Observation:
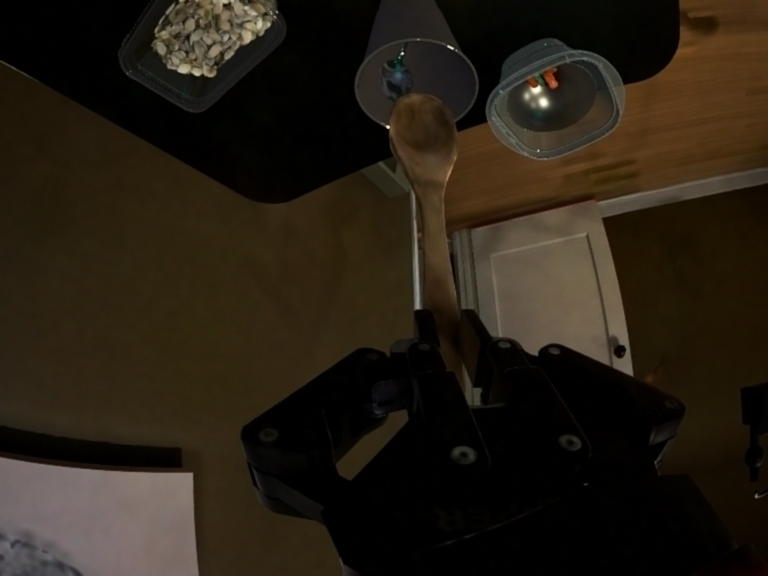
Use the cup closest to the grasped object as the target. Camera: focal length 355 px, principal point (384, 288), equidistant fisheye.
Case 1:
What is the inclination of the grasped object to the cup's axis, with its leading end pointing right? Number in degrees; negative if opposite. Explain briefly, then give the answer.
Leading end at (418, 96)
50 mm back along its center line: (424, 140)
If it were straight, that would be at (423, 142)
The difference has a component of 1.1 px right
At about 1.5 px/mm, that's 1.1 / 1.5 = 0.7 mm
Its rear end leans asin(0.7 / 50) = 1° that way, so its leading end points left
=> -1
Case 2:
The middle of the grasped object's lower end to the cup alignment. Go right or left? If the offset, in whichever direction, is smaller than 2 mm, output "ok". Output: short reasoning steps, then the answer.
Leading end at (418, 96), cup at (417, 91)
Gap along the axis ≈ 12.3 mm
Pushed straight in, it lands at (417, 86)
Its miss has a component of 1.3 px right
Scale that way ≈ 1.29 px/mm
Offset = 1.3 / 1.29 = 1.0 mm
=> ok
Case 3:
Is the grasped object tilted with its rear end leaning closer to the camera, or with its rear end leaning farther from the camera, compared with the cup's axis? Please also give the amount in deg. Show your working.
If it were straight, the grasped object would be seen about 39° from end-on
It's seen about 37° from end-on
Its rear end leans 39 - 37 = 2° closer to the camera, so its leading end points farther from the camera
=> 2° closer
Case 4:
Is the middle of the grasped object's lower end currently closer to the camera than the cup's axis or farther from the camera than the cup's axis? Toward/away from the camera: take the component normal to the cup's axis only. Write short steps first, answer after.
Leading end at (418, 96), cup at (417, 91)
Gap along the axis ≈ 12.3 mm
Pushed straight in, it lands at (417, 86)
Its miss has a component of 4.3 px closer to the camera
Scale that way ≈ 0.96 px/mm
Offset = 4.3 / 0.96 = 4.5 mm
=> closer
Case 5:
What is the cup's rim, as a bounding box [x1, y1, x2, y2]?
[357, 41, 476, 131]
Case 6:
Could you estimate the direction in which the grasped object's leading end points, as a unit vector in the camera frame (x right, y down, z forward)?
[-0.01, -0.93, 0.38]
